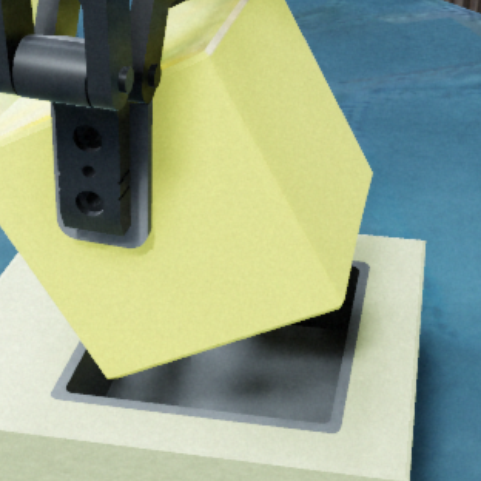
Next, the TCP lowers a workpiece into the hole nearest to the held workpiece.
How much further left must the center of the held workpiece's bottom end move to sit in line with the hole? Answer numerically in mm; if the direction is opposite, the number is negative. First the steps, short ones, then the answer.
Bottom at (251, 272), hole at (225, 323)
Gap along the axis ≈ 18.7 mm
Pushed straight in, it lands at (251, 324)
Its miss has a component of 26.0 px right
Scale that way ≈ 3.43 px/mm
Offset = 26.0 / 3.43 = 7.6 mm
So: 7.6

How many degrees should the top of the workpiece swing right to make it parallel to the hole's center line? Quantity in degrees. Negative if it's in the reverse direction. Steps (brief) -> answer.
Bottom at (251, 272)
50 mm back along its center line: (164, 121)
If it were straight, that would be at (250, 110)
The difference has a component of 87.0 px left
At about 3.88 px/mm, that's 87.0 / 3.88 = 22.4 mm
Its top leans asin(22.4 / 50) = 27° that way, so its bottom points right
So: 27

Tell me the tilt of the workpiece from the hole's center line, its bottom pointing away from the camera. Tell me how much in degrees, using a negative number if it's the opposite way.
-8

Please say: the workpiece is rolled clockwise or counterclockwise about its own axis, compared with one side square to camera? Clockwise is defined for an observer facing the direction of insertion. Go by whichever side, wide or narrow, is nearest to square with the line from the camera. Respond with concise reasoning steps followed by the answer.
Across its bottom, its midline runs from (149, 306) to (362, 234)
Square to the camera, that would run from (143, 335) to (356, 210)
So it's rolled about 27° clockwise
So: Clockwise

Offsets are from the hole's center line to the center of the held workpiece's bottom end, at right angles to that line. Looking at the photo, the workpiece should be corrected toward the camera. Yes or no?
No

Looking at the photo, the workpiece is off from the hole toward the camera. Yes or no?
Yes
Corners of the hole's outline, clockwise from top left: (142, 244), (359, 266), (332, 425), (61, 392)
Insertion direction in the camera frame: [-0.02, 0.87, 0.50]
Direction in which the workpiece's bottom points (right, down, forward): [0.43, 0.82, 0.37]
